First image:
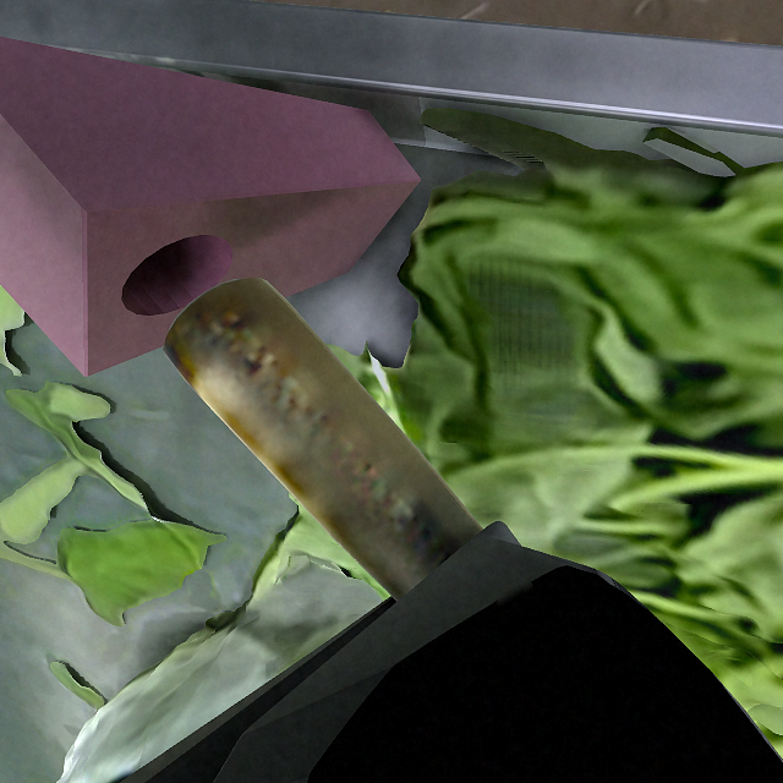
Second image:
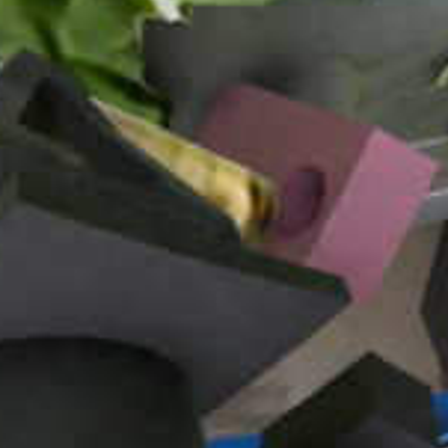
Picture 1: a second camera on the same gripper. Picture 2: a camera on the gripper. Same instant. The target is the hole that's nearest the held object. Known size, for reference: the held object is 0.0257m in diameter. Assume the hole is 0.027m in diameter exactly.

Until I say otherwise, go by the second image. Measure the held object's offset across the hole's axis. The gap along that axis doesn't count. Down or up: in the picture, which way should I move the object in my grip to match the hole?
up
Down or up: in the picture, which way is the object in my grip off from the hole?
down
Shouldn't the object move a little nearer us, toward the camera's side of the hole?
No
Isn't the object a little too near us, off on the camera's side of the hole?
Yes
